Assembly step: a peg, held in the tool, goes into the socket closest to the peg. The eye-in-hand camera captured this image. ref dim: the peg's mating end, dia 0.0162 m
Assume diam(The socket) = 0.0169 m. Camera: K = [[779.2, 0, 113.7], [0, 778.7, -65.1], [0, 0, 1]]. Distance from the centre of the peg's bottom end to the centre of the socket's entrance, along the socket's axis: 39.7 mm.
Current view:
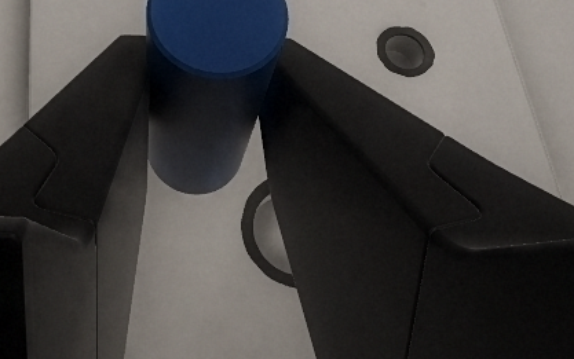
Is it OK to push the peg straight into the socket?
No. Move the peg 22.2 mm right and 5.9 mm down in the image. Then push it straight in.

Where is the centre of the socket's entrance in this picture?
x=295, y=230

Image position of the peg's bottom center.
x=194, y=146

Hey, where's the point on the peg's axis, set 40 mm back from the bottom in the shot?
x=210, y=45

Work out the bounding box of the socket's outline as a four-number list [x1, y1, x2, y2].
[253, 187, 337, 274]

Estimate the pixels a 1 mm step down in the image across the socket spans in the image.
5.1

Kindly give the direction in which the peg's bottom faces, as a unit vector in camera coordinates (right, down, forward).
[0.04, 0.54, 0.84]

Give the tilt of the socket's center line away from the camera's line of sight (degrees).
15°

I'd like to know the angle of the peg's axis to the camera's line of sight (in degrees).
18°

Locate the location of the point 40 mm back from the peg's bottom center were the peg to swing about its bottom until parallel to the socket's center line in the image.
x=210, y=50

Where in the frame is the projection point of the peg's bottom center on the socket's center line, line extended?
x=333, y=180

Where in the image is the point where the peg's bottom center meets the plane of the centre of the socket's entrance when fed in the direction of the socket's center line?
x=185, y=201
